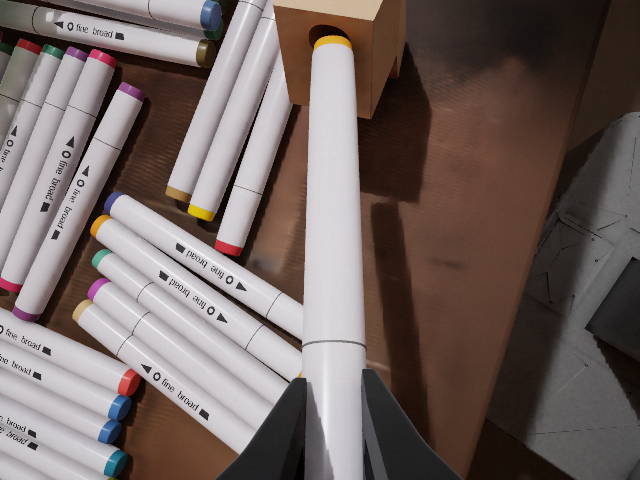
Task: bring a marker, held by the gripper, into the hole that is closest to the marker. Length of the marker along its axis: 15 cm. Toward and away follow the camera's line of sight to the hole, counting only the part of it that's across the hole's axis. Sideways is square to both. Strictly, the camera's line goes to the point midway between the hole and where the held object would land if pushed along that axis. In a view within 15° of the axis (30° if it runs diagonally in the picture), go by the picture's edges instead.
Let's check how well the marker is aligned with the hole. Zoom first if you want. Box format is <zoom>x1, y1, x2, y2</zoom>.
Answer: <zoom>200, 0, 370, 170</zoom>
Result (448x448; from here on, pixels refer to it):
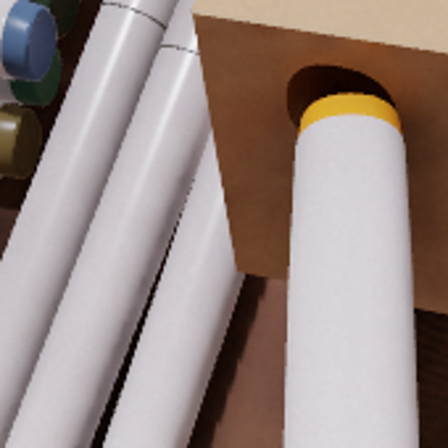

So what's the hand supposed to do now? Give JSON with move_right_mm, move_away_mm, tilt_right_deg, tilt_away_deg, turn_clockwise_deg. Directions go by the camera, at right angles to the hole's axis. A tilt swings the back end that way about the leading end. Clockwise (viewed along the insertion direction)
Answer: {"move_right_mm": -2.1, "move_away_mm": 0.8, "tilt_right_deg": -17, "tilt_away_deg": 8, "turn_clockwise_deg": 0}

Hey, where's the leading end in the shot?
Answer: (350, 128)

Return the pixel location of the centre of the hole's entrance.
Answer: (341, 112)

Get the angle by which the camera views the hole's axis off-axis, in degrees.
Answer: 42°

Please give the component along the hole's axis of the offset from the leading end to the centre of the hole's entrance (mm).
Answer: 2.8 mm

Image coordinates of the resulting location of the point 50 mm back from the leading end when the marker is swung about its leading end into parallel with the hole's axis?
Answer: (221, 391)

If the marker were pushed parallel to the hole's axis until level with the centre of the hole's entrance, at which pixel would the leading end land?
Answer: (356, 115)
